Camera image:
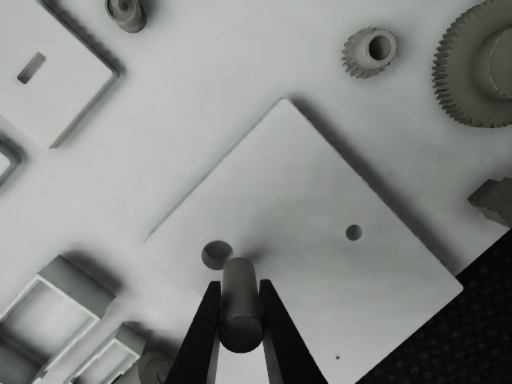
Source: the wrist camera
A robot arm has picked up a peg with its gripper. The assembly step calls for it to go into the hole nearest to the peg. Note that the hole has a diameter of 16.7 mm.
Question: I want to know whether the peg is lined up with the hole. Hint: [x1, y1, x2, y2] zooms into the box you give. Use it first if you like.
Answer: [160, 234, 310, 384]
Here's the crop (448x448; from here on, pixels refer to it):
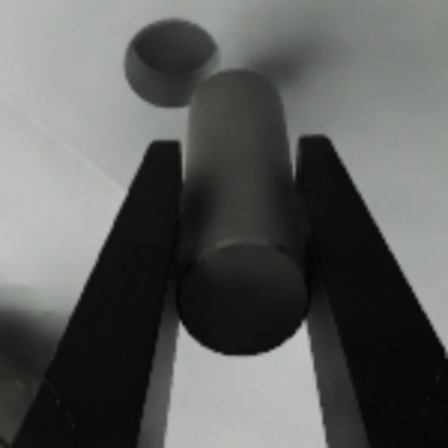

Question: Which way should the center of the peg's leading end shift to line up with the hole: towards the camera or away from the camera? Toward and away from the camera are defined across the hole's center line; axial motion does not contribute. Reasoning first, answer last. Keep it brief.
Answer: Leading end at (236, 112), hole at (173, 64)
Gap along the axis ≈ 8.7 mm
Pushed straight in, it lands at (234, 88)
Its miss has a component of 24.8 px away from the camera
Scale that way ≈ 5.23 px/mm
Offset = 24.8 / 5.23 = 4.7 mm
Final answer: Towards

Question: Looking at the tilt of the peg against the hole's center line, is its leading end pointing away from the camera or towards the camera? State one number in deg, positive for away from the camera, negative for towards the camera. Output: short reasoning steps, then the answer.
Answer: Leading end at (236, 112)
30 mm back along its center line: (240, 210)
If it were straight, that would be at (242, 216)
The difference has a component of 6.2 px towards the camera
At about 6.44 px/mm, that's 6.2 / 6.44 = 1.0 mm
Its rear end leans asin(1.0 / 30) = 2° that way, so its leading end points away from the camera
Final answer: 2

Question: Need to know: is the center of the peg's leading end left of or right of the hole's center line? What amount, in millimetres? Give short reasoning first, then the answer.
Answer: Leading end at (236, 112), hole at (173, 64)
Gap along the axis ≈ 8.7 mm
Pushed straight in, it lands at (234, 88)
Its miss has a component of 61.9 px right
Scale that way ≈ 5.7 px/mm
Offset = 61.9 / 5.7 = 10.9 mm
Final answer: Right, 10.9 mm

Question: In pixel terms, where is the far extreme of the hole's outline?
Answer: (172, 108)

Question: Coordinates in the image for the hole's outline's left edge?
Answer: (124, 64)

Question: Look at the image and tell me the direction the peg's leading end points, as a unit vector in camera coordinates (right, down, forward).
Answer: [-0.07, -0.21, 0.98]

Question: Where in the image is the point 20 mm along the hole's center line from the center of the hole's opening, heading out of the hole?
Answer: (168, 120)

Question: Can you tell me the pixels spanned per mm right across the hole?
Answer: 5.8
